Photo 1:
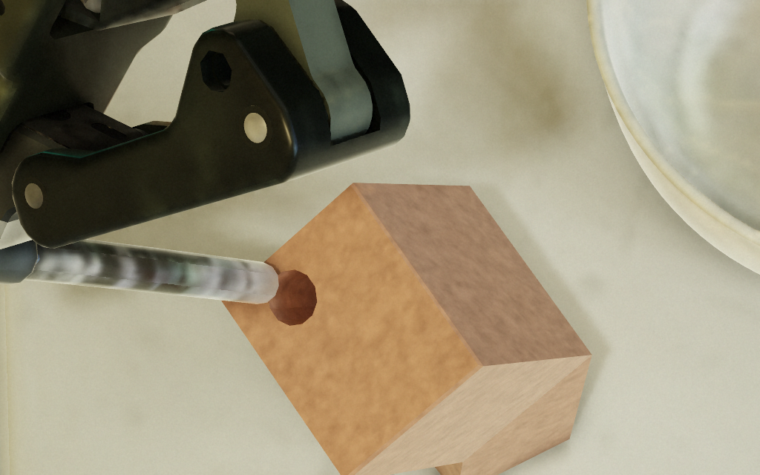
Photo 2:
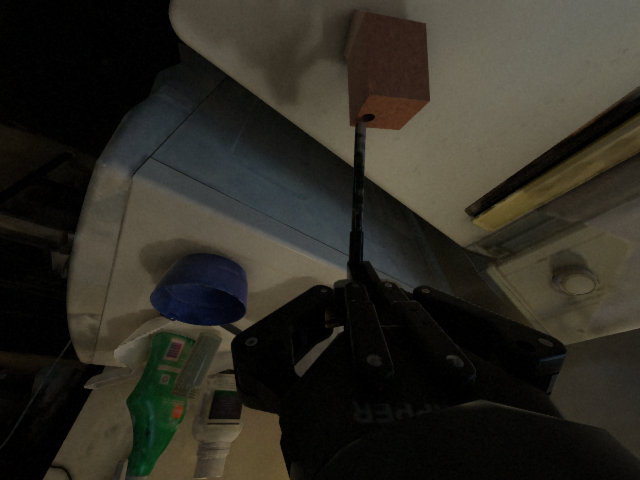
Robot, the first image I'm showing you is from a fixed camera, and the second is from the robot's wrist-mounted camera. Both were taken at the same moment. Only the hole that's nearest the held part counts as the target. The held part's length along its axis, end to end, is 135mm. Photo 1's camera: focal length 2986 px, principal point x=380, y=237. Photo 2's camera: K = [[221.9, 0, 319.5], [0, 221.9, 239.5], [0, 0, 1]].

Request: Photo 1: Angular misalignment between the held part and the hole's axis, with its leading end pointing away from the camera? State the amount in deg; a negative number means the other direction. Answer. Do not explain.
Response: -2
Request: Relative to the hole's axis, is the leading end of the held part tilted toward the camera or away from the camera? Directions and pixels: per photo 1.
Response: Toward
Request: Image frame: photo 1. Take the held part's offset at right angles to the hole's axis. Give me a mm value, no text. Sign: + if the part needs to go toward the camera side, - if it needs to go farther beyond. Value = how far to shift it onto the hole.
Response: 4.4
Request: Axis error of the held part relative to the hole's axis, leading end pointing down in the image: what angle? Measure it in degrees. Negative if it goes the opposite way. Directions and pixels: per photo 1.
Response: 4
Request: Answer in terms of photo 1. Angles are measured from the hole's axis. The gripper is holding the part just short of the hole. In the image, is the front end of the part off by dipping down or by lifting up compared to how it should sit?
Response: down
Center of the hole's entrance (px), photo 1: x=292, y=297
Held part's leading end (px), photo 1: x=263, y=283
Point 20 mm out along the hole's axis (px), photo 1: x=244, y=300
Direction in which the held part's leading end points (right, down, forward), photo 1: [0.48, 0.07, 0.88]
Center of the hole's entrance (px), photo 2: x=367, y=117
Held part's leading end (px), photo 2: x=360, y=123
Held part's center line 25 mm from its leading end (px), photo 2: x=359, y=154
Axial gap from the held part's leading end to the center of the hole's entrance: 3.7 mm
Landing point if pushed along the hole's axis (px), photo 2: x=360, y=118
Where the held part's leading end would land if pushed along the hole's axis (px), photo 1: x=272, y=283
